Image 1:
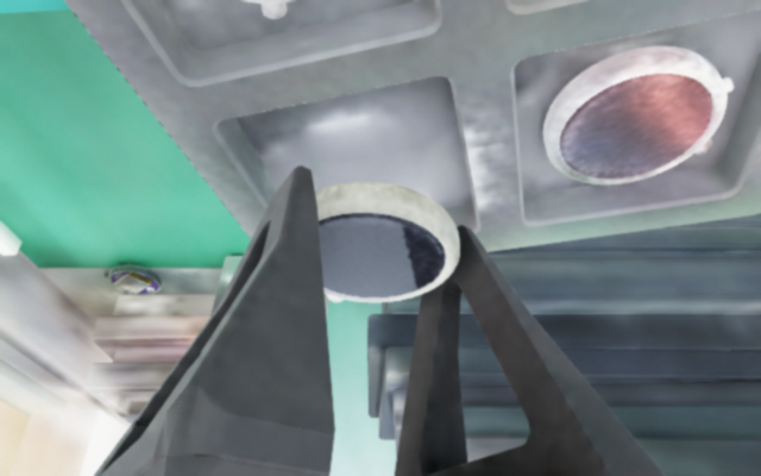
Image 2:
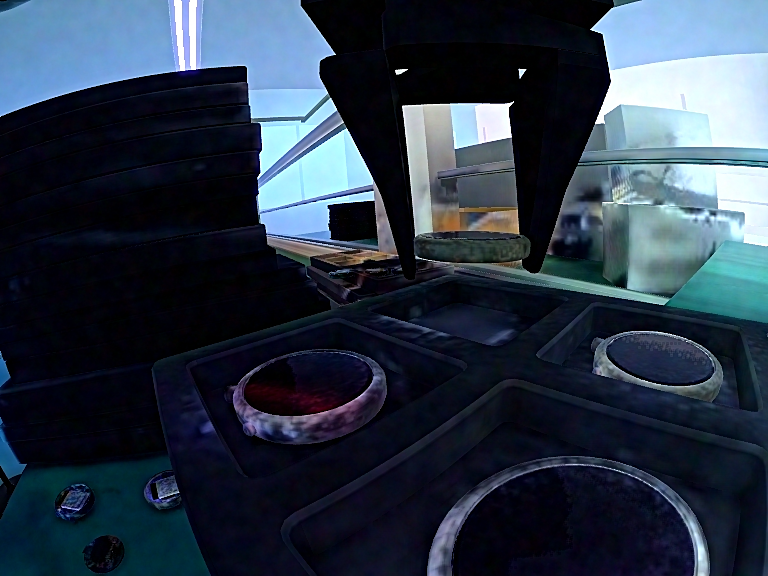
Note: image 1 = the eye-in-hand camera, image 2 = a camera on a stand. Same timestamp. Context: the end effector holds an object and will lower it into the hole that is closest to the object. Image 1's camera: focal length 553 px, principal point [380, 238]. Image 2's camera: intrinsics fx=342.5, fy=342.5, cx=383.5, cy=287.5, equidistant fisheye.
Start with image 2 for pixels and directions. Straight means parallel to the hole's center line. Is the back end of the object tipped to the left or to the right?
right

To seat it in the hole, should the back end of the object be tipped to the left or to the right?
left

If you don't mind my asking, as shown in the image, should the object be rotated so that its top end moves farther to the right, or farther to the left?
Its top end should move 2° farther to the left.

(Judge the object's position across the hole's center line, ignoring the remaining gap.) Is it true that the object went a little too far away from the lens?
No

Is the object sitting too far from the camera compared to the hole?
No

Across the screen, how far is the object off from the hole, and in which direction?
0.8 mm to the right

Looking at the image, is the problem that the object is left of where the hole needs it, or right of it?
It's right of it.

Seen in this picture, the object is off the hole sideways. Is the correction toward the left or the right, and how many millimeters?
Toward the left, 0.8 mm
